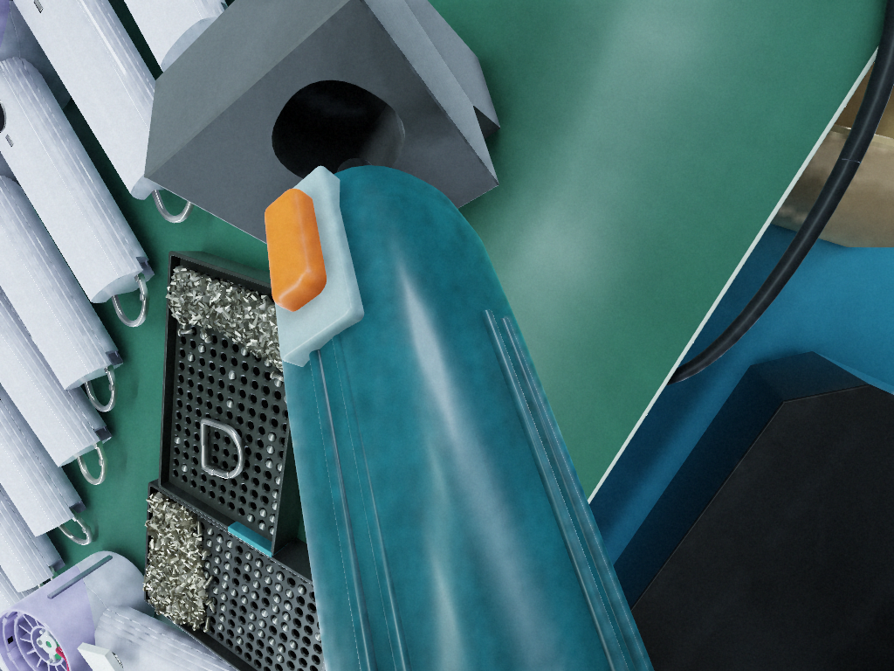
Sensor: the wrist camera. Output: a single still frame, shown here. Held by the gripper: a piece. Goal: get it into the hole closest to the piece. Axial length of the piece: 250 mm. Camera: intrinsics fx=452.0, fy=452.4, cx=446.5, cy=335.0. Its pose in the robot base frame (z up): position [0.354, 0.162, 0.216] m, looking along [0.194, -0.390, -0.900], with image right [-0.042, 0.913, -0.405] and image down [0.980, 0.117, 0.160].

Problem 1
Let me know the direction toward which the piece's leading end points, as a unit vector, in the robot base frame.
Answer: [-0.69, -0.54, -0.48]
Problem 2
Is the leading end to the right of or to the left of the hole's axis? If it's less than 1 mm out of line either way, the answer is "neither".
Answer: right
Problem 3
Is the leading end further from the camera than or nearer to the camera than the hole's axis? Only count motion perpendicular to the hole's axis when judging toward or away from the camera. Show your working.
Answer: Leading end at [355, 173], hole at [340, 142]
Gap along the axis ≈ 2.6 mm
Pushed straight in, it lands at [354, 165]
Its miss has a component of 24.6 px further from the camera
Scale that way ≈ 3.58 px/mm
Offset = 24.6 / 3.58 = 6.9 mm
Final answer: further
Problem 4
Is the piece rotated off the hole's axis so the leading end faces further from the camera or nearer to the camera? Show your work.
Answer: If it were straight, the piece would be seen about 43° from end-on
It's seen about 38° from end-on
Its back end leans 43 - 38 = 5° nearer to the camera, so its leading end points further from the camera
Final answer: further
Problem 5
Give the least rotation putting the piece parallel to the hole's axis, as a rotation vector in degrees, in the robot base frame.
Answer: [2, 3, -6]
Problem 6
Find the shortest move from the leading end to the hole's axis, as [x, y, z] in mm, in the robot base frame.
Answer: [-3.9, 0.6, 6.1]
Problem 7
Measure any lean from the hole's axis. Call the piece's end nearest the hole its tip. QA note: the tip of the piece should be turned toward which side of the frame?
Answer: Right
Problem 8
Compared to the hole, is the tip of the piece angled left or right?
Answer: Left.
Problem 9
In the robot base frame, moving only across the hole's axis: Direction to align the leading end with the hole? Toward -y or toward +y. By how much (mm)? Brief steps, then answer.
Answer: Move to the right ≈ -2.4 mm, along [-0.15, 0.81, -0.56]
Move further from the camera ≈ -6.9 mm, along [0.62, -0.36, -0.70]
y: -2.4 × 0.81 + -6.9 × -0.36 = 0.5 mm
Final answer: 0.5 mm +y
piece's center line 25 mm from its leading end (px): [376, 251]
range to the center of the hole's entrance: 11.1 cm
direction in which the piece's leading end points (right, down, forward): [-0.27, -0.82, 0.51]
